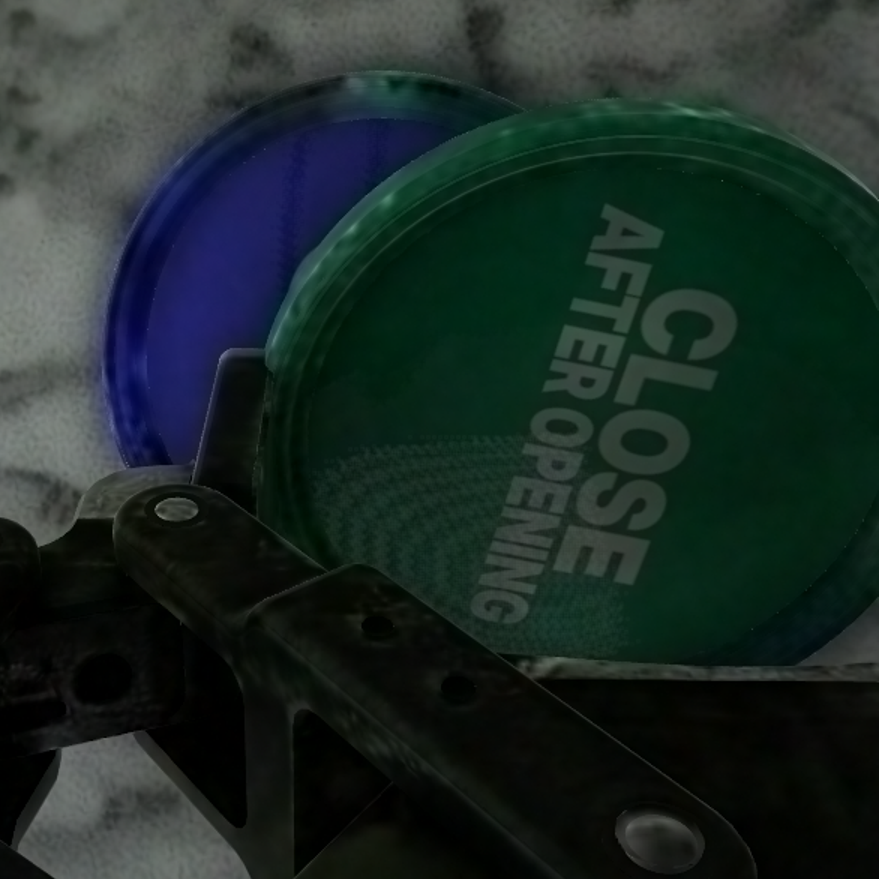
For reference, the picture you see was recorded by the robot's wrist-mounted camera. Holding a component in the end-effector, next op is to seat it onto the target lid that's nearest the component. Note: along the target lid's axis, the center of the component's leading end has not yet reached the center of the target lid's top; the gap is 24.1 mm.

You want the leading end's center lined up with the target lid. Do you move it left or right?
left
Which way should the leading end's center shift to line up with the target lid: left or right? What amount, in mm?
left, 32.6 mm
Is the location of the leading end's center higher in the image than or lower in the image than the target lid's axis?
lower
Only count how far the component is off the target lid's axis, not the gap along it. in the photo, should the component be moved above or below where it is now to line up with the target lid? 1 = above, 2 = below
1
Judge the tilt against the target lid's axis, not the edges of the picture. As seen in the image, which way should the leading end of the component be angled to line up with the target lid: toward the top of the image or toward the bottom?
bottom
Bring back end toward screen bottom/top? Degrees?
Toward screen top, 28°
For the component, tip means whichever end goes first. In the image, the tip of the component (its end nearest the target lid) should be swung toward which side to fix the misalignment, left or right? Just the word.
right
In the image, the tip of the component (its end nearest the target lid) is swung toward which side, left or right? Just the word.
left
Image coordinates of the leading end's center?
(592, 433)
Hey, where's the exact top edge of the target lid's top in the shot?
(368, 68)
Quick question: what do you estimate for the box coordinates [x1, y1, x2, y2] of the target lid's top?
[100, 74, 659, 636]
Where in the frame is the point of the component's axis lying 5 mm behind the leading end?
(599, 453)
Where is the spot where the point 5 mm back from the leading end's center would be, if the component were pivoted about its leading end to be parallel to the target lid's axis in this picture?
(593, 434)
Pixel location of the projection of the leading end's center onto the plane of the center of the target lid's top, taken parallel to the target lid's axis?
(588, 427)
